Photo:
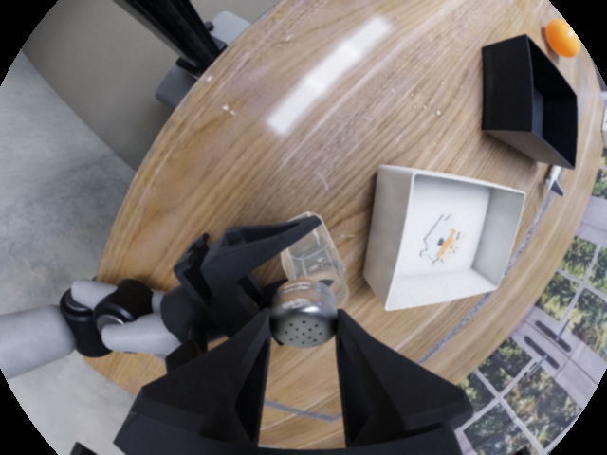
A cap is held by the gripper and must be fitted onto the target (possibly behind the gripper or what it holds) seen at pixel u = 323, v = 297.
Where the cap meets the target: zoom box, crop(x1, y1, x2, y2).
crop(220, 230, 400, 410)
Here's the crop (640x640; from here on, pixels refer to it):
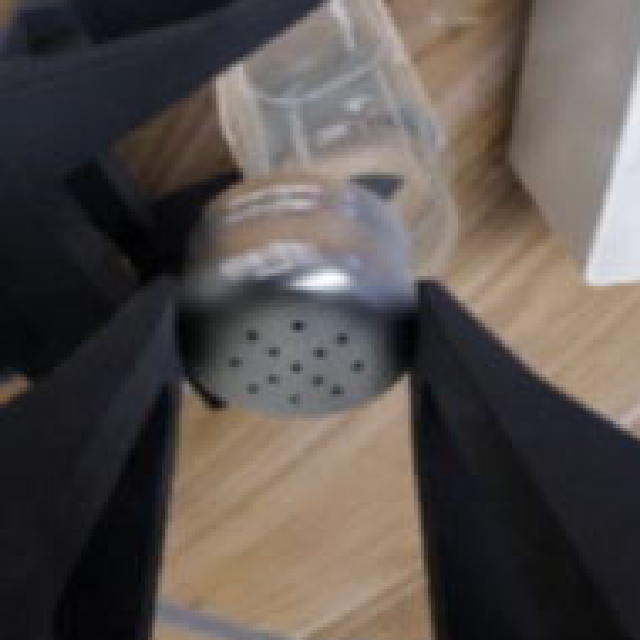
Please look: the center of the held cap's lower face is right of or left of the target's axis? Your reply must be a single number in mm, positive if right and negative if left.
-11
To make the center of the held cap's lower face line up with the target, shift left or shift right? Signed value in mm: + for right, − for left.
11
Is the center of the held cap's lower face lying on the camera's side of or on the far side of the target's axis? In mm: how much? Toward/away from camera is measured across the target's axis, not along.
4 mm to the camera's side
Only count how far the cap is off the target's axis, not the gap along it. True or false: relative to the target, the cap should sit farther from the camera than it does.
True
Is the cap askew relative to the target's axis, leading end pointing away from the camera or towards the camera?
Towards
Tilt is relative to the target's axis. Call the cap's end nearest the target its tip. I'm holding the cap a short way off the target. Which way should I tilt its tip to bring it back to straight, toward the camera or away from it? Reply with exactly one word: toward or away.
away
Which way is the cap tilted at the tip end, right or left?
Right
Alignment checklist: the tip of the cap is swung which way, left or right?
right
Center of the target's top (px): (367,239)
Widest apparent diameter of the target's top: 189 px
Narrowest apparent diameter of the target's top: 146 px
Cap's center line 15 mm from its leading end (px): (297,332)
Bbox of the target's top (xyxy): [274, 160, 458, 309]
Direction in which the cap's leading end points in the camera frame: [0.01, -0.43, 0.90]
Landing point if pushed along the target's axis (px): (294,235)
